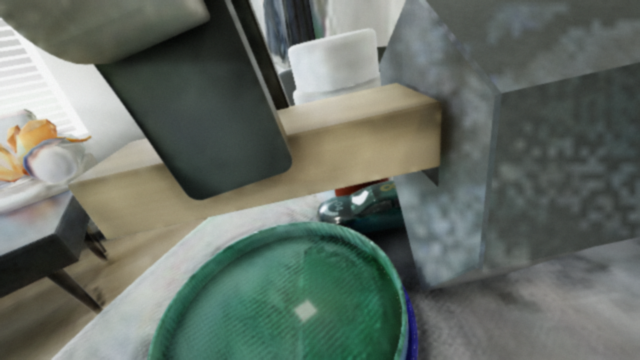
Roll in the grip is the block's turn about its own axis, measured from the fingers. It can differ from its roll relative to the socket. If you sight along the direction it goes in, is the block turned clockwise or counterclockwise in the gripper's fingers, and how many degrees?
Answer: Counterclockwise, 3 degrees
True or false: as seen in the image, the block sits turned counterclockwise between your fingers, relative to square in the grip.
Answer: True
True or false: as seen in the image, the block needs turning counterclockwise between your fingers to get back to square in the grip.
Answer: False
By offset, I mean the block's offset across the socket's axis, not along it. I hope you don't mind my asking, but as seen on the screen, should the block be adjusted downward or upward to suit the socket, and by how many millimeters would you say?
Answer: Downward, 5 mm
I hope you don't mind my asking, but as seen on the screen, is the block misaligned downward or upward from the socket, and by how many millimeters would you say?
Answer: Upward, 5 mm
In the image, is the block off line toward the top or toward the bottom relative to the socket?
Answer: Toward the top
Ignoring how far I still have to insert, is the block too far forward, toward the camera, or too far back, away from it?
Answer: It's too far forward.
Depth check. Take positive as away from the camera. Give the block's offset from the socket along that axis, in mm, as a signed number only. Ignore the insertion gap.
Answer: -8
